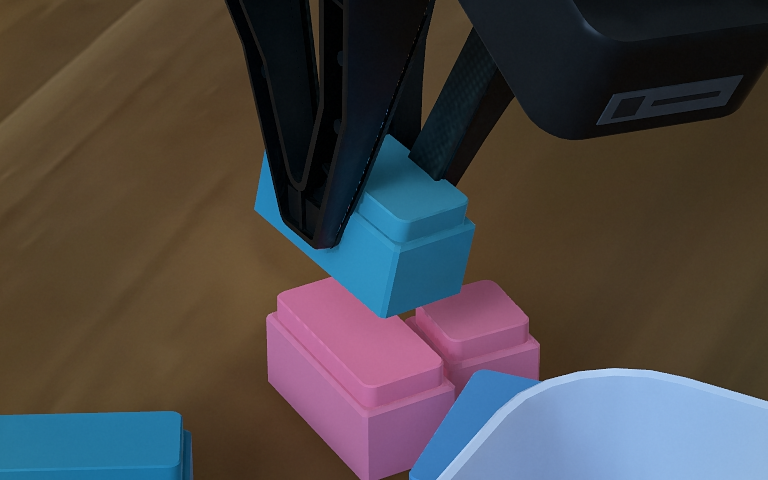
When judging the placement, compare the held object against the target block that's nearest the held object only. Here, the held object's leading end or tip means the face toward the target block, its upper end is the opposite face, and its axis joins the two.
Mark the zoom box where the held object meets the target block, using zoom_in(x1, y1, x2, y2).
zoom_in(220, 110, 570, 460)
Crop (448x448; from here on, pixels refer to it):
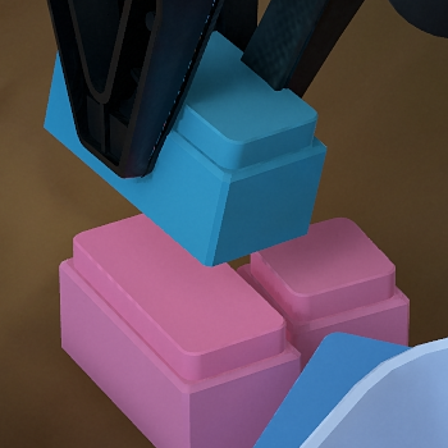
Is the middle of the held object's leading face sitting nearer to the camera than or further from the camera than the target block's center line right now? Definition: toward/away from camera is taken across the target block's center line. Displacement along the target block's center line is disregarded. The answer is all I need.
Further
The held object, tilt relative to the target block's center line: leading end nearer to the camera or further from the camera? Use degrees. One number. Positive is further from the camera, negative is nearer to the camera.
2
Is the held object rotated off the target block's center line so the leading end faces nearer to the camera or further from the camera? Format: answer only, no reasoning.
Further
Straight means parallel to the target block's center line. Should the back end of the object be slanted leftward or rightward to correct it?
It should be slanted leftward.
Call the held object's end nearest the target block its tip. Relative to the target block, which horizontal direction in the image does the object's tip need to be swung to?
Right
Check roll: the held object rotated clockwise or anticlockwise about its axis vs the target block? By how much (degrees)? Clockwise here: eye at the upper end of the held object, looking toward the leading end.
Anticlockwise, 10°
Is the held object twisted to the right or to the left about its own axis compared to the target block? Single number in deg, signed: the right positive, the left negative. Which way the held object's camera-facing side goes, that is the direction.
10
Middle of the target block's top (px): [177, 278]
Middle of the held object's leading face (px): [174, 179]
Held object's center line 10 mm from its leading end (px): [185, 124]
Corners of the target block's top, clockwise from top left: [66, 235], [168, 203], [293, 323], [187, 358]
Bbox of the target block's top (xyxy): [66, 203, 293, 358]
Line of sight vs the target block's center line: 56°
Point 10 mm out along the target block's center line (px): [177, 222]
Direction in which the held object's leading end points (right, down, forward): [-0.17, 0.81, 0.55]
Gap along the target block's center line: 13.3 mm
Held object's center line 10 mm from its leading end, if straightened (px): [173, 122]
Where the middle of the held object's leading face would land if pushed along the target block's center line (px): [175, 254]
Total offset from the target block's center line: 6.6 mm
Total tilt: 10°
